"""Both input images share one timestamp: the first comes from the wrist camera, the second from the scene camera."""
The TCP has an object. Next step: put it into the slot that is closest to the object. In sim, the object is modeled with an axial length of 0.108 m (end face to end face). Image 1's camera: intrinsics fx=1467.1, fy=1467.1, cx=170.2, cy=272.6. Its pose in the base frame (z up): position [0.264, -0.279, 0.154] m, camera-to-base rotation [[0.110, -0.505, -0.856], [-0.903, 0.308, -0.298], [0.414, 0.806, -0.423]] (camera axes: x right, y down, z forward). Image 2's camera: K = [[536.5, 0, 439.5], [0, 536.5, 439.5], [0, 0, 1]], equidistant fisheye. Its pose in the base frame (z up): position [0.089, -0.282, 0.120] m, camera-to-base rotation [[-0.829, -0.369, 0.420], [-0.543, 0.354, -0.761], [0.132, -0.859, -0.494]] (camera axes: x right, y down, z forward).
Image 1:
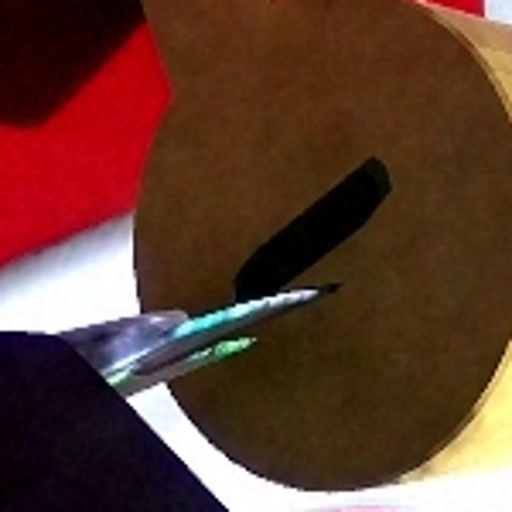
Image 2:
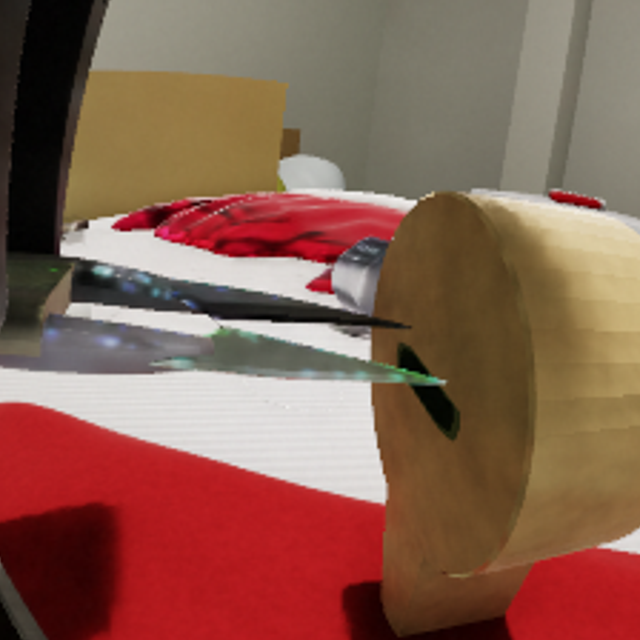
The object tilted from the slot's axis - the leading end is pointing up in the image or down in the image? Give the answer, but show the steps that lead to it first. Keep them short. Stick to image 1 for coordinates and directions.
Leading end at x=305, y=309
30 mm back along its center line: x=132, y=368
If it were straight, that would be at x=112, y=306
The difference has a component of 60.5 px down in the image
At about 10.4 px/mm, that's 60.5 / 10.4 = 5.8 mm
Its rear end leans asin(5.8 / 30) = 11° that way, so its leading end points up in the image
Answer: up

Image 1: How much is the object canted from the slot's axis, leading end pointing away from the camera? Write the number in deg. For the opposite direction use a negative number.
+5
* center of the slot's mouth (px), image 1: x=308, y=237
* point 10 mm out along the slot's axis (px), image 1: x=250, y=233
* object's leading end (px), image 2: x=435, y=355
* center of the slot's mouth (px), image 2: x=423, y=385
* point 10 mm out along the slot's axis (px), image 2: x=358, y=389
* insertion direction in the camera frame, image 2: [0.91, -0.09, 0.40]
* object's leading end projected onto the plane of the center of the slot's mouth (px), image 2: x=441, y=354
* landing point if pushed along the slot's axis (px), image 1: x=310, y=309

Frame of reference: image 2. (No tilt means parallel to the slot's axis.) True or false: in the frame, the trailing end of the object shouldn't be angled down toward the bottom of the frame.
False

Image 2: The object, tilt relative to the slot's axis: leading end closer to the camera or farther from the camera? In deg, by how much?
8° farther
